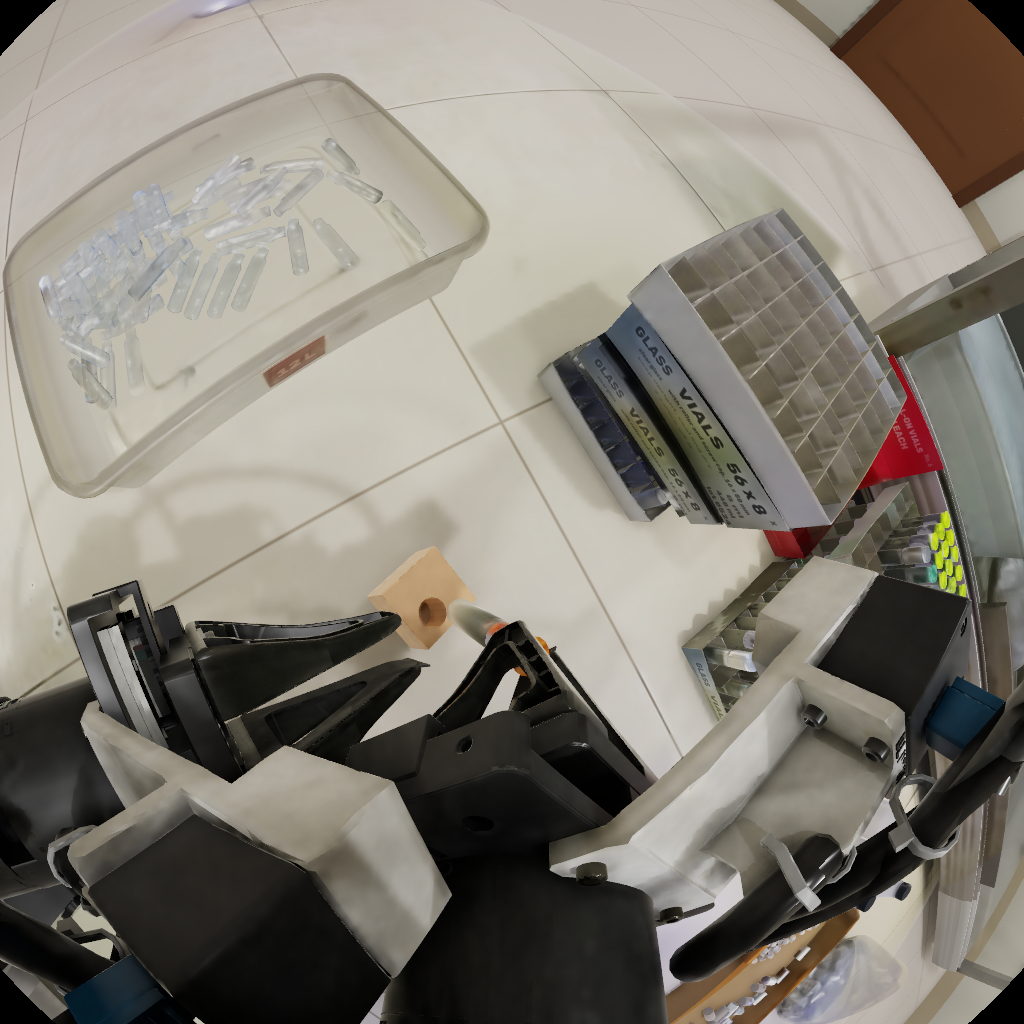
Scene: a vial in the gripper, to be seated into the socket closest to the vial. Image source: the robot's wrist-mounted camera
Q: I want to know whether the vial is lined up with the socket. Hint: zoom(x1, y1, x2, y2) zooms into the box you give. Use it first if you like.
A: zoom(380, 540, 530, 690)
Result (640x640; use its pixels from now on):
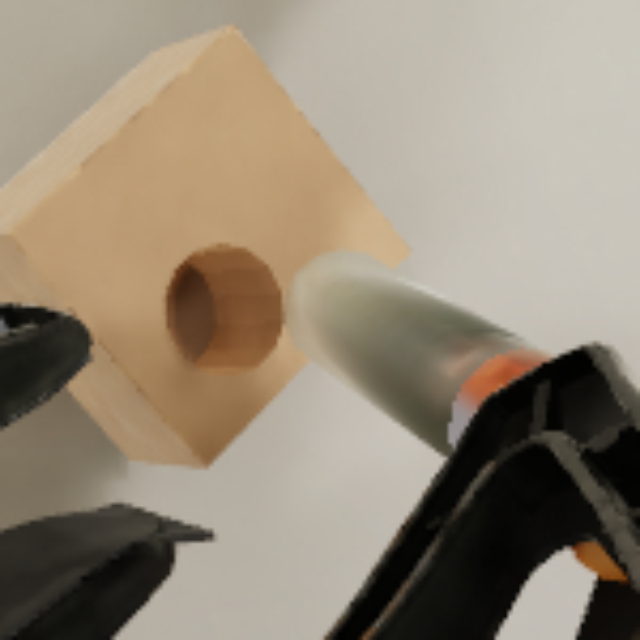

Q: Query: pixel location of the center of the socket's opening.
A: [225, 310]

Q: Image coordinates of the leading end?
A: [337, 306]

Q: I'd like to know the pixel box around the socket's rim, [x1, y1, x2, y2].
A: [165, 244, 283, 375]

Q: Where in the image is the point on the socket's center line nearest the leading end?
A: [339, 302]

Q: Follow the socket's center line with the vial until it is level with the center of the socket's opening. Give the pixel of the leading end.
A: [223, 313]

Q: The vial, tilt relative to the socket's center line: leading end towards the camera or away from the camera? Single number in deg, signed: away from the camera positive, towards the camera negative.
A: 10

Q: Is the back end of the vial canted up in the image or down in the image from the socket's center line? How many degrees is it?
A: 13 degrees down

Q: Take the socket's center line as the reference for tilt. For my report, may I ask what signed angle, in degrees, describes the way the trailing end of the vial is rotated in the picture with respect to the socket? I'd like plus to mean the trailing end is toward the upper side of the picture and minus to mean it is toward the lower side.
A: -13°

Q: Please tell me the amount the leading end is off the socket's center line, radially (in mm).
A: 0.5
